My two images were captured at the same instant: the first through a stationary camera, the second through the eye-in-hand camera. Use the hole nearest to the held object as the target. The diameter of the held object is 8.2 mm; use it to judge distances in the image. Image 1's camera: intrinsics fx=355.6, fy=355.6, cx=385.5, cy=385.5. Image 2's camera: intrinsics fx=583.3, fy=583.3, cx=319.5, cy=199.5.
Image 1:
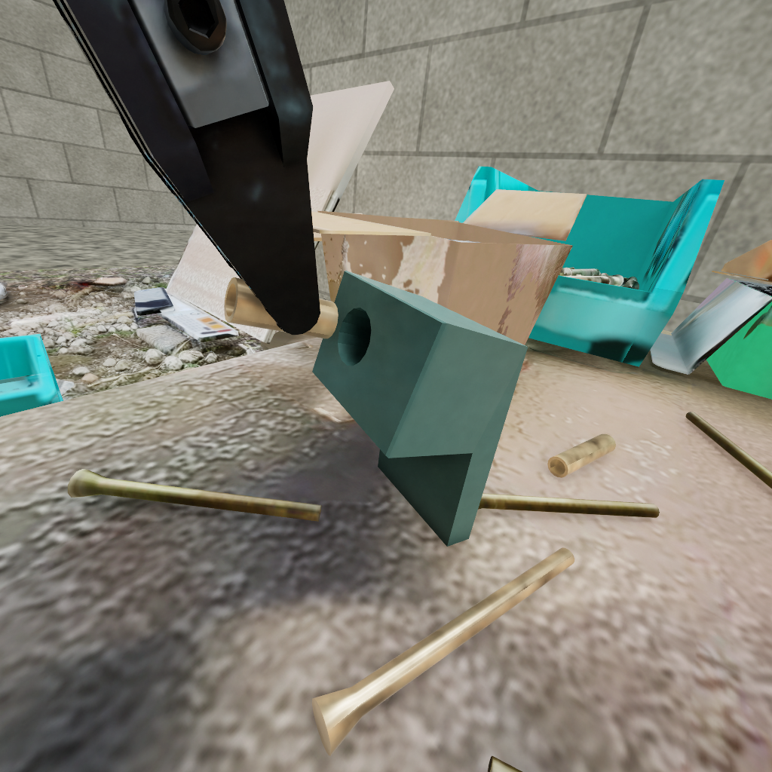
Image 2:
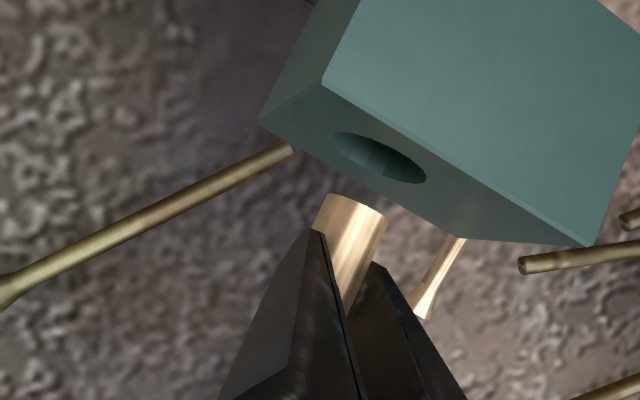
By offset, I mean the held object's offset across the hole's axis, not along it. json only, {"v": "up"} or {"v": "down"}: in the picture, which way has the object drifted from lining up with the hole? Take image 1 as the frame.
{"v": "up"}
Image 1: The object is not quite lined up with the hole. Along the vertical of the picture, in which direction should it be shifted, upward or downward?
Downward
